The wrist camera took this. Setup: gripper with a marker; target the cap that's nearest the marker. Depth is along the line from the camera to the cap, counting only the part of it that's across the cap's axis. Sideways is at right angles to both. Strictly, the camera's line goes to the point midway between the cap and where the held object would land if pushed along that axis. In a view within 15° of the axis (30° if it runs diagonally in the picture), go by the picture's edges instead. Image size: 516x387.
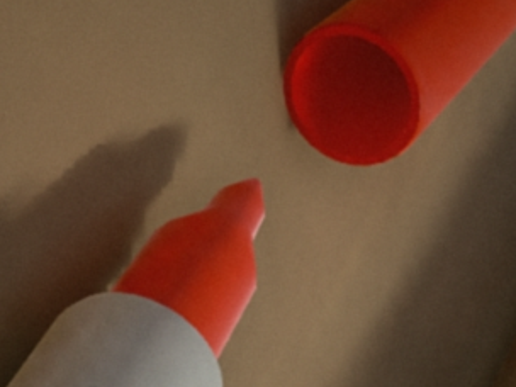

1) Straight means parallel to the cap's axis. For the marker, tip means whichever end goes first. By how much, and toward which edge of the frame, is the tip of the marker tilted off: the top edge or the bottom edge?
9.7° toward the top edge
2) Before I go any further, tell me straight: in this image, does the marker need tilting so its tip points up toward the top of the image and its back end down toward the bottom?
No
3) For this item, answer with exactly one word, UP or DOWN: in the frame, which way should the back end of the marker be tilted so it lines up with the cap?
UP
